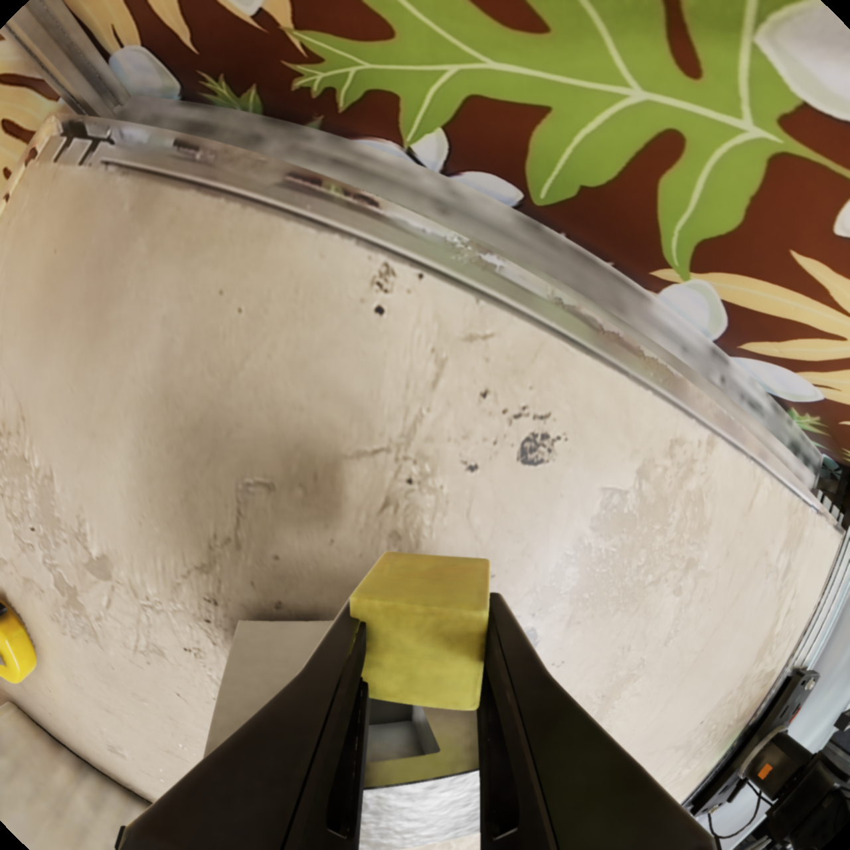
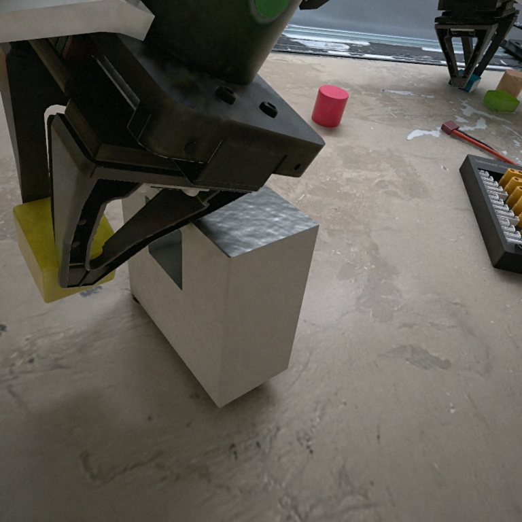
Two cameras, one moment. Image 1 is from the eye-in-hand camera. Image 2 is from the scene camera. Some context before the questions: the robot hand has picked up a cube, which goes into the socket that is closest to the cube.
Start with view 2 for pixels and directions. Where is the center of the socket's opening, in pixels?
(163, 242)
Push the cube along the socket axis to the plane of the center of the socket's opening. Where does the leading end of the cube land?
(147, 221)
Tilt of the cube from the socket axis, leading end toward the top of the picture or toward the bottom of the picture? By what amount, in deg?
up, 1°
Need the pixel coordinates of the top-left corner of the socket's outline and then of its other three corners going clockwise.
(144, 194), (181, 231), (182, 291), (148, 252)
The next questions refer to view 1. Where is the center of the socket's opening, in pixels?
(373, 722)
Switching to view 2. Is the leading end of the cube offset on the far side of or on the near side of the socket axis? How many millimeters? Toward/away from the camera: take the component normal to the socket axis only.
far side, 10.0 mm
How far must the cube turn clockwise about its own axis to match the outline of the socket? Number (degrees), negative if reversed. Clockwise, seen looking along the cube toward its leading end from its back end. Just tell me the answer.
-25
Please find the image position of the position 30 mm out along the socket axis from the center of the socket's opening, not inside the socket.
(95, 265)
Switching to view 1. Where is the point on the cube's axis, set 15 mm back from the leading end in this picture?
(427, 626)
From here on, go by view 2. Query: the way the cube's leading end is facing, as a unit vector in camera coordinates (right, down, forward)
[0.78, -0.33, 0.53]
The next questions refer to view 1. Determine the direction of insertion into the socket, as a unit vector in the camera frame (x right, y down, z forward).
[-0.03, 1.00, 0.06]
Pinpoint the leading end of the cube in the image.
(425, 671)
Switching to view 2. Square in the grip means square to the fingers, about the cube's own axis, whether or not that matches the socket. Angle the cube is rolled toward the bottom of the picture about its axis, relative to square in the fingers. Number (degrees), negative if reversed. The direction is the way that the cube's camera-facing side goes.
+10
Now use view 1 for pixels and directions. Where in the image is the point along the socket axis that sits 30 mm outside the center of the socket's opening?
(370, 644)
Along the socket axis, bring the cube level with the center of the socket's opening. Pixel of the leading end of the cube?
(423, 721)
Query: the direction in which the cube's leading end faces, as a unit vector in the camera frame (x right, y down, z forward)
[-0.02, 1.00, 0.06]
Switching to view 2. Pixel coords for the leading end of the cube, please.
(103, 234)
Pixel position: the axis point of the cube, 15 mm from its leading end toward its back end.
(67, 245)
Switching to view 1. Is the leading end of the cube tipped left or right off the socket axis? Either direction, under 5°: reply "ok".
ok
